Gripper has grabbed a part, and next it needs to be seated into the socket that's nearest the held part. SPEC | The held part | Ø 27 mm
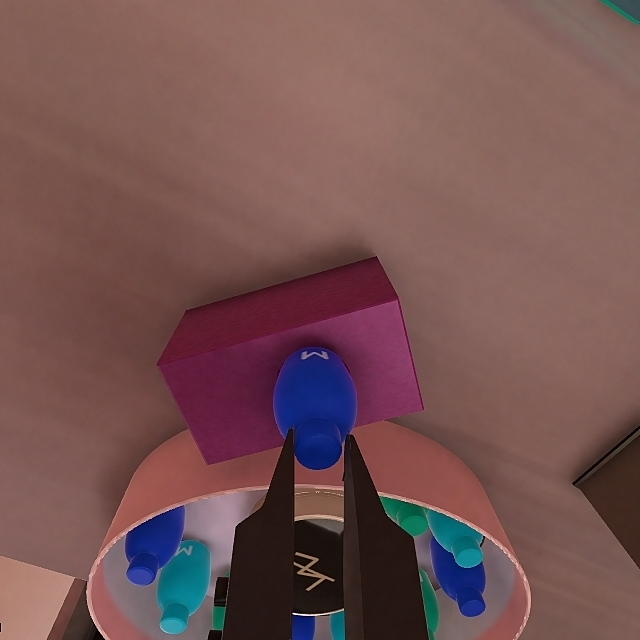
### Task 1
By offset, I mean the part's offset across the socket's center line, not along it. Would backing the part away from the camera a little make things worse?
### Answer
No
